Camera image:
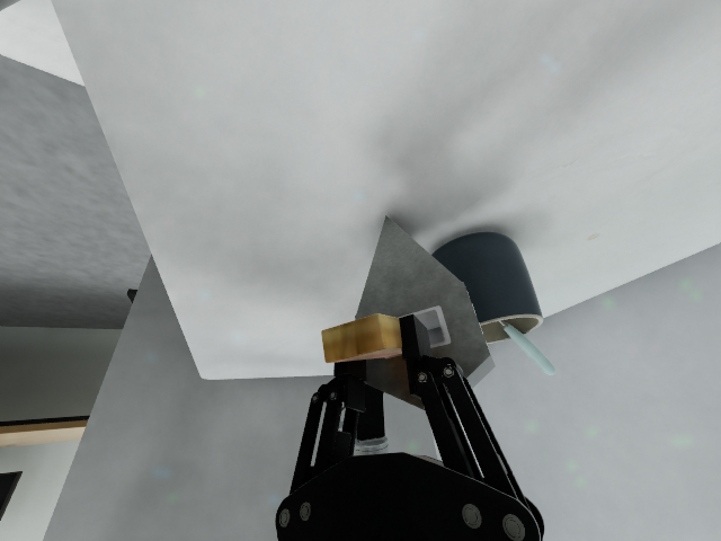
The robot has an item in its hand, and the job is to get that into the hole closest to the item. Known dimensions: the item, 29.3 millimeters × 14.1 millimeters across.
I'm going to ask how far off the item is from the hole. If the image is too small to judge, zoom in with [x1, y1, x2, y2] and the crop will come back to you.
[290, 220, 470, 400]
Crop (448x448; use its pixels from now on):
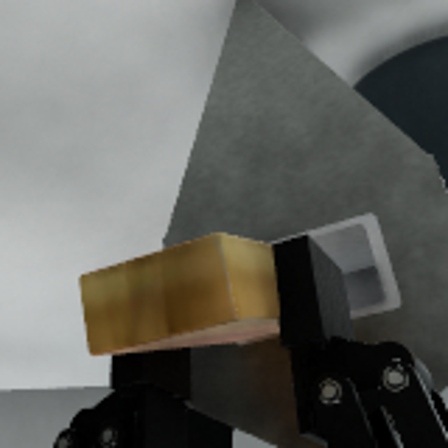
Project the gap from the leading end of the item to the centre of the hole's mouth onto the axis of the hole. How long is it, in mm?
3.4 mm
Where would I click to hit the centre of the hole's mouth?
[304, 279]
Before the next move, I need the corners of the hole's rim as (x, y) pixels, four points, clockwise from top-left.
[233, 259], [364, 222], [387, 302], [246, 336]
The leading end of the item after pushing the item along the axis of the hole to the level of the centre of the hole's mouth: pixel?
[284, 303]
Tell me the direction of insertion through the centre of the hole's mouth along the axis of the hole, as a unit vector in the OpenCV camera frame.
[0.46, 0.43, 0.78]
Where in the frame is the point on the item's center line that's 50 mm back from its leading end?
[178, 296]
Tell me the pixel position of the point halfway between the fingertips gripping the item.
[226, 285]
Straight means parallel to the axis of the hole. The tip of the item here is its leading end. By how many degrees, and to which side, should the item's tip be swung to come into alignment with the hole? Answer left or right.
3 degrees, left
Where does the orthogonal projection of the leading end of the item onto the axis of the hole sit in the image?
[300, 276]
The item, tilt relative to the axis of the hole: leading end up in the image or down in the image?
Up
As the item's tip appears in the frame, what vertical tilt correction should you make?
Tip tilted down
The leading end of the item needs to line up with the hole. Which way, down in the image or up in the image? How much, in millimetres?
Up, 5.2 mm
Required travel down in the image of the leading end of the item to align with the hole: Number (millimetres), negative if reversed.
-5.2
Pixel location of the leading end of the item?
[279, 300]
